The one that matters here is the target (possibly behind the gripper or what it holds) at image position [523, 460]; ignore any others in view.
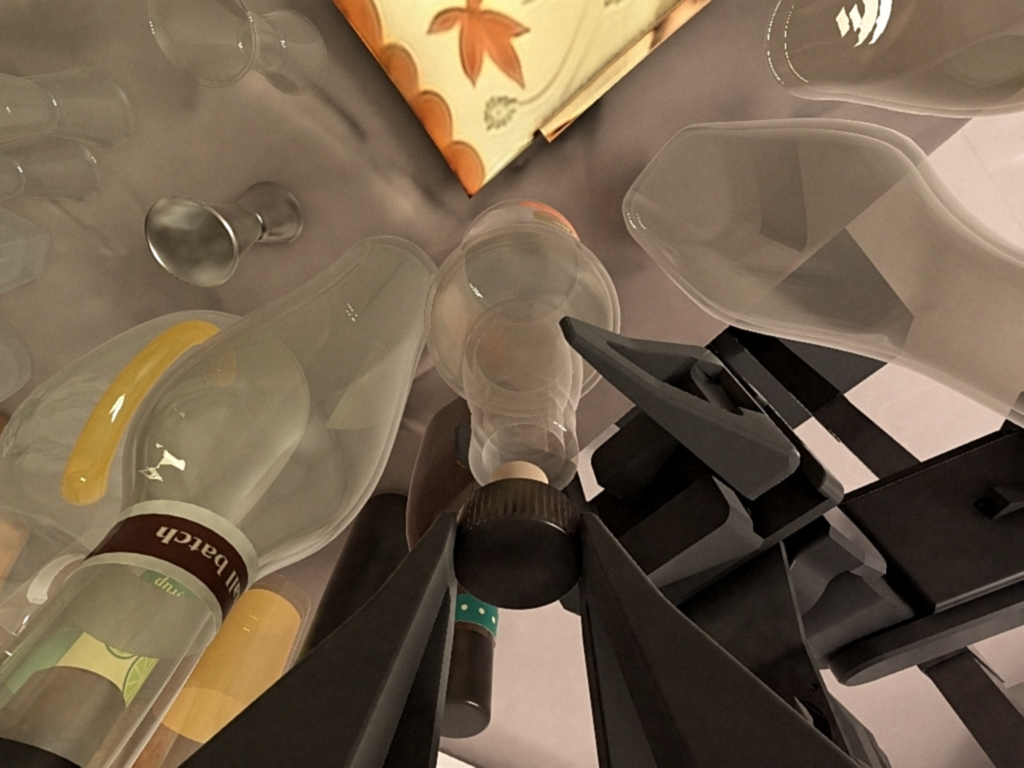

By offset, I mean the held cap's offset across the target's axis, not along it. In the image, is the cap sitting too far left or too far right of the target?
Left
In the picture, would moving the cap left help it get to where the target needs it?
No
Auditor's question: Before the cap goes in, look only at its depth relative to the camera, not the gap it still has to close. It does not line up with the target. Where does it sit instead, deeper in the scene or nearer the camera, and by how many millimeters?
Deeper in the scene, 1.8 mm
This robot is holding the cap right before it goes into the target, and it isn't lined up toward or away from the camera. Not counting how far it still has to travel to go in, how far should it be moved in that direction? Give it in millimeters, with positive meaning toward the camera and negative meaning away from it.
+1.8 mm
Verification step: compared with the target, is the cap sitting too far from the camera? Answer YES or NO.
YES
